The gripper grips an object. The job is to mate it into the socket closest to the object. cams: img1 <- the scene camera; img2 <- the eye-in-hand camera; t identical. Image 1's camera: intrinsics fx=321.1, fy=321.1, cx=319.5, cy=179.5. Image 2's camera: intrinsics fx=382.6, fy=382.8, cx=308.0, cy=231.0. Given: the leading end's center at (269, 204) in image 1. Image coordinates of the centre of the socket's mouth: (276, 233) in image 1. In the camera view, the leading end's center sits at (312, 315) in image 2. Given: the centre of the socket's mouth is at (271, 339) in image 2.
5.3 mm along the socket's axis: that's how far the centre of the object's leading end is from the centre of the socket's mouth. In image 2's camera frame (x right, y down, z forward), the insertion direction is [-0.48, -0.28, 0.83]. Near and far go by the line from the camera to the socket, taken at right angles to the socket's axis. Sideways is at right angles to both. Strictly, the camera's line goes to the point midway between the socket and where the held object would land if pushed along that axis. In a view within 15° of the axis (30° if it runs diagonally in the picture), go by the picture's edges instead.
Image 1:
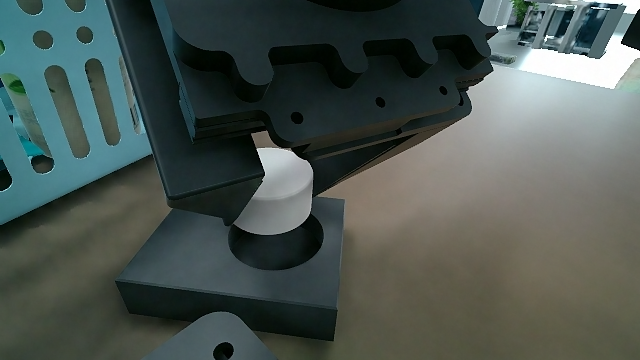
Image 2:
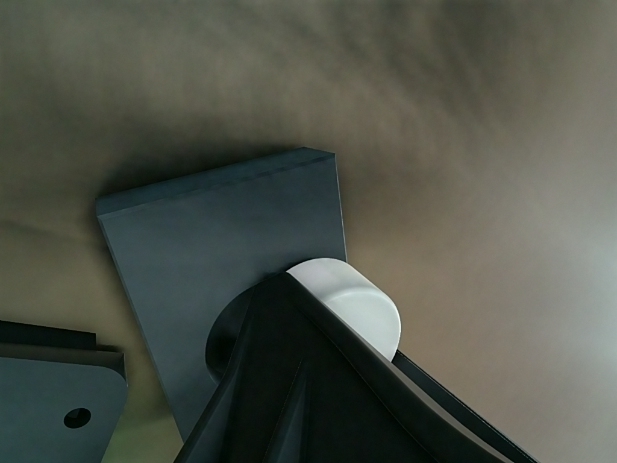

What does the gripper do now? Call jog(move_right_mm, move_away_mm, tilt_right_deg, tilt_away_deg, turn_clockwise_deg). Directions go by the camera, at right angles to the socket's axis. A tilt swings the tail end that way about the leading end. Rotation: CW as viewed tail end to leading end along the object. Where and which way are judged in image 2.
jog(-14.5, 0.2, 4, -1, 0)
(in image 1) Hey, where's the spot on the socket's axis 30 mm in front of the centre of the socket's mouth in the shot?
(274, 176)
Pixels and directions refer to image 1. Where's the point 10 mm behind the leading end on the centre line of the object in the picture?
(269, 187)
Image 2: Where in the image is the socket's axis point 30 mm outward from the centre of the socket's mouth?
(318, 401)
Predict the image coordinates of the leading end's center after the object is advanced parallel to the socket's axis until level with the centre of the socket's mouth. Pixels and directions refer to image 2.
(304, 307)
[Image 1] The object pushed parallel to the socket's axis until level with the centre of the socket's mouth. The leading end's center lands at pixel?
(269, 213)
